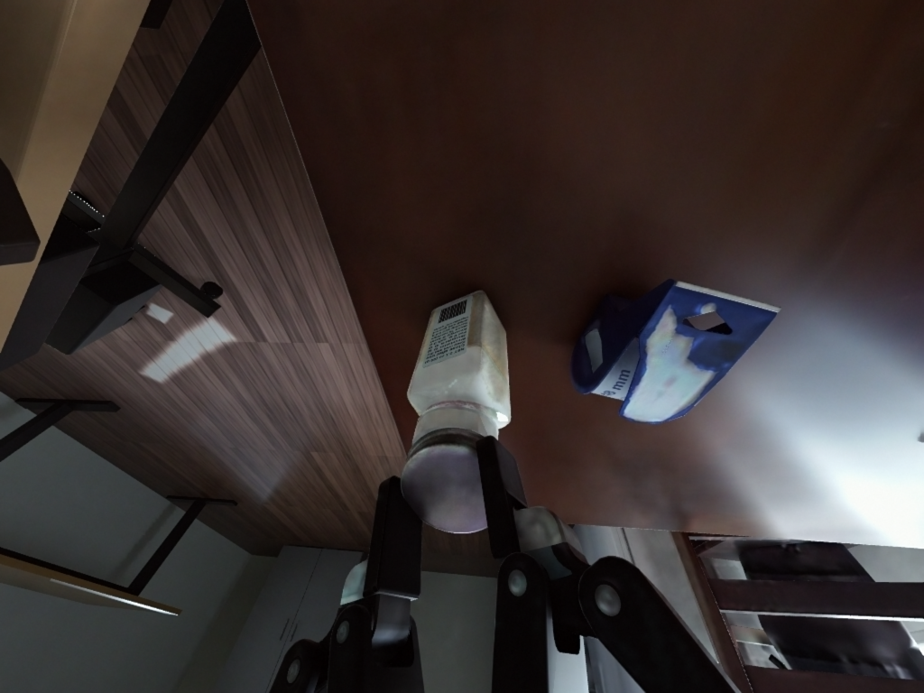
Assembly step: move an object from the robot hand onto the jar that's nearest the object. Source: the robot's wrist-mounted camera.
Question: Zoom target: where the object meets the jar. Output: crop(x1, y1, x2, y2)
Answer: crop(350, 410, 540, 600)
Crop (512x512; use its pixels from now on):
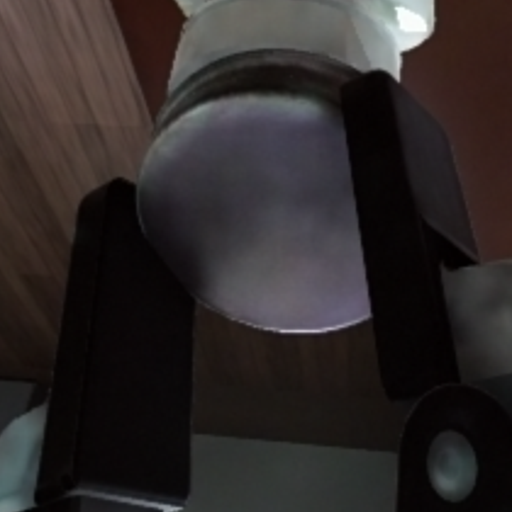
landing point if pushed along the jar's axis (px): (294, 116)

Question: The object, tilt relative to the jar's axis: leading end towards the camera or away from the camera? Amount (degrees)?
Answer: away, 21 degrees

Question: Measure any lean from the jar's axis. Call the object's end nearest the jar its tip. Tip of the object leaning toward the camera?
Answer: No
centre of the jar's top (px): (282, 114)
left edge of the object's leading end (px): (151, 143)

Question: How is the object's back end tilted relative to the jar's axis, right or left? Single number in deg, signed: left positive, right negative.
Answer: 6

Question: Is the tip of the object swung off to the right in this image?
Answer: Yes.
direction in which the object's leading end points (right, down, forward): [0.15, -0.30, 0.94]
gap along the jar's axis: 9.2 mm
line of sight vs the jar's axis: 60 degrees
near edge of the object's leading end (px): (308, 49)
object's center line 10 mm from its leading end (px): (277, 219)
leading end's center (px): (289, 169)
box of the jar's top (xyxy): [167, 43, 399, 172]
